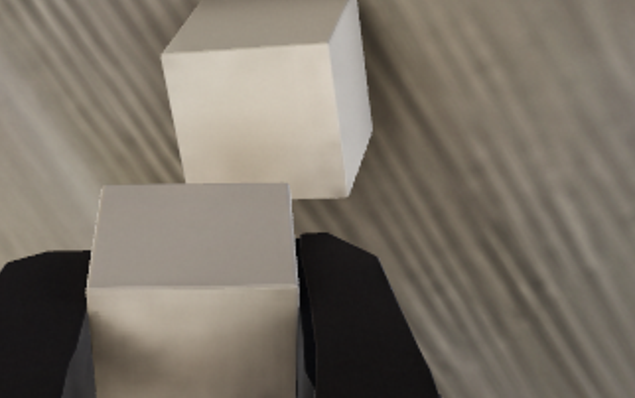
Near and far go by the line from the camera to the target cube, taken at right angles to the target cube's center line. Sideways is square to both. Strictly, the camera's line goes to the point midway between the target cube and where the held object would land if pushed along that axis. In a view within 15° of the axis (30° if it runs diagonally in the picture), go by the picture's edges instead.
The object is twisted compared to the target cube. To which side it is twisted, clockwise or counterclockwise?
Clockwise

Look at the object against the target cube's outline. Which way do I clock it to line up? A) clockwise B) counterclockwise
B

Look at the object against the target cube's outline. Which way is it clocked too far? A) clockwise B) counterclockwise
A

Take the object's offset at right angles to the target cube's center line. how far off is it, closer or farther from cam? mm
farther, 8.9 mm

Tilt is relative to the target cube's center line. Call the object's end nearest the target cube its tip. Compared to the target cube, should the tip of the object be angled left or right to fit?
Right.

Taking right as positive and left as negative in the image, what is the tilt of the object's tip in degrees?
-14.7°
